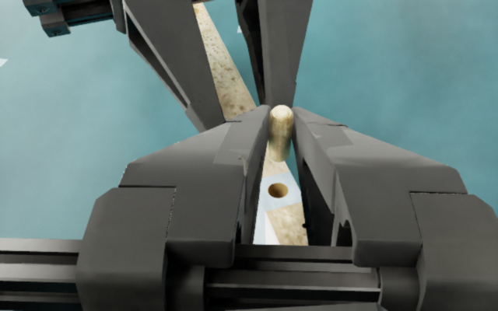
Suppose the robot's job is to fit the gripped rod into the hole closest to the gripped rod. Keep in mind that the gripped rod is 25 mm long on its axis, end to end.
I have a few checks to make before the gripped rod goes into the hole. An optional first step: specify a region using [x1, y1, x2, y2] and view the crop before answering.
[220, 70, 370, 220]
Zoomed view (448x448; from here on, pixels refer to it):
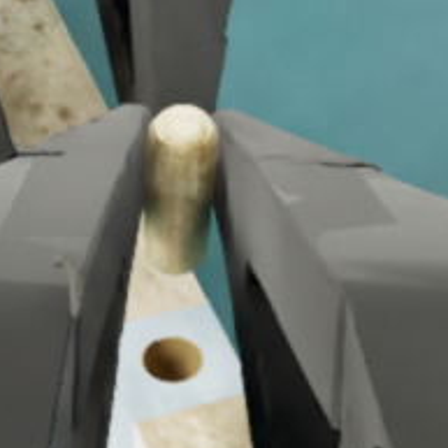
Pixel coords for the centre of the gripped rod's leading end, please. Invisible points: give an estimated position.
(174, 254)
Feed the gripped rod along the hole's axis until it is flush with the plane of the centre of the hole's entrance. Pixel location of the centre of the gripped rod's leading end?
(173, 347)
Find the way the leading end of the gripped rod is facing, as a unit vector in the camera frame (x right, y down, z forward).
[0.01, 0.57, 0.82]
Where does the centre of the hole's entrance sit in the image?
(172, 359)
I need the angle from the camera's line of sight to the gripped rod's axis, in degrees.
35°
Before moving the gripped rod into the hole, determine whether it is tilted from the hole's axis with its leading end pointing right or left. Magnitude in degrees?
left, 2°
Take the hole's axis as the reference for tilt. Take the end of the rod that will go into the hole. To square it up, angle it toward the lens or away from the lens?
Toward the lens
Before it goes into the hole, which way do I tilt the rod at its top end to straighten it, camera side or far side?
Far side
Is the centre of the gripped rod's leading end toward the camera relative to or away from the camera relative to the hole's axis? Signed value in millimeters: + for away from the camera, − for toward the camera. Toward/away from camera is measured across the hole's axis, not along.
2.1
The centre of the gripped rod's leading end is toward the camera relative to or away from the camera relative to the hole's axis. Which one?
away
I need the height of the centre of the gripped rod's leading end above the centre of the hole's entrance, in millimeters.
17.0 mm
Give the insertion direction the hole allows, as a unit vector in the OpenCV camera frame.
[0.03, 0.73, 0.69]
